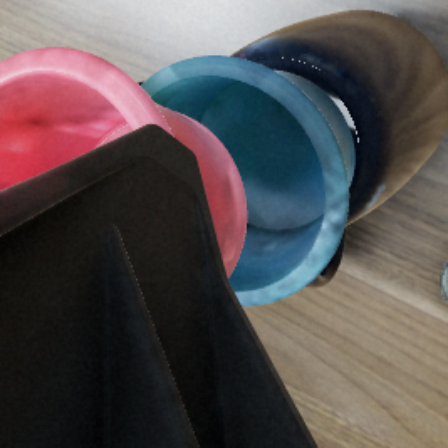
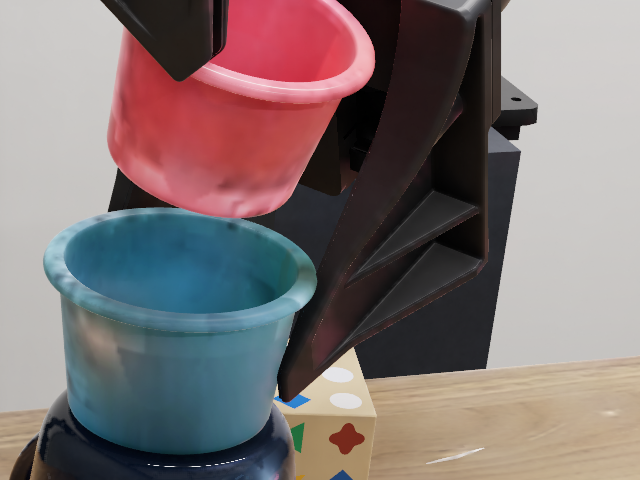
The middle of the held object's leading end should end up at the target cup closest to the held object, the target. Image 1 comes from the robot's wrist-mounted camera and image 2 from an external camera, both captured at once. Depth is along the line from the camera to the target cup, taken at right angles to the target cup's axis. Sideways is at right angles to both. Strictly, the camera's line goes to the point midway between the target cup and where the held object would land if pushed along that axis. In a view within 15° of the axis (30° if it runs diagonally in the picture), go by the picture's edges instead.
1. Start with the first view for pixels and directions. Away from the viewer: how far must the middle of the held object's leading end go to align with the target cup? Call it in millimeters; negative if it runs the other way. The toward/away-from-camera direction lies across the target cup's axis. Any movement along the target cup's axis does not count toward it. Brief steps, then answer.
The first view: leading end at x=154, y=212, target cup at x=213, y=187
The second view: leading end at x=200, y=162, target cup at x=181, y=260
Let g be the gap along the axis, d the offset away from the first view's camera, and s the offset downward in the first view
s ≈ -2.2 mm
In the first view it looks 16.3 mm out along the axis: 0.5 g + 0.87 d + 0.01 s = 16.3
In the second view it looks 27.2 mm out along the axis: 0.91 g + 0.4 d + 0.13 s = 27.2
Solving: g = 29.4 mm, d = 1.9 mm
Final answer: -1.9

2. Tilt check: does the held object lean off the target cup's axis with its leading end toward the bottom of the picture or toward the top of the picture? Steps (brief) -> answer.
Leading end at x=154, y=212
10 mm back along its center line: x=132, y=214
If it were straight, that would be at x=134, y=224
The difference has a component of 9.4 px toward the top of the picture
At about 4.05 px/mm, that's 9.4 / 4.05 = 2.3 mm
Its tail end leans asin(2.3 / 10) = 13° that way, so its leading end points toward the bottom of the picture
Final answer: down
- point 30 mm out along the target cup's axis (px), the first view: x=162, y=217
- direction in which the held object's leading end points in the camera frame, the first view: [0.59, 0.00, 0.81]
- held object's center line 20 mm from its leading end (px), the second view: x=220, y=101
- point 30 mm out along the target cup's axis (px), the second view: x=190, y=160
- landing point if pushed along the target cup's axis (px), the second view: x=190, y=259
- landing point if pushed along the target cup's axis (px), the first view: x=204, y=184
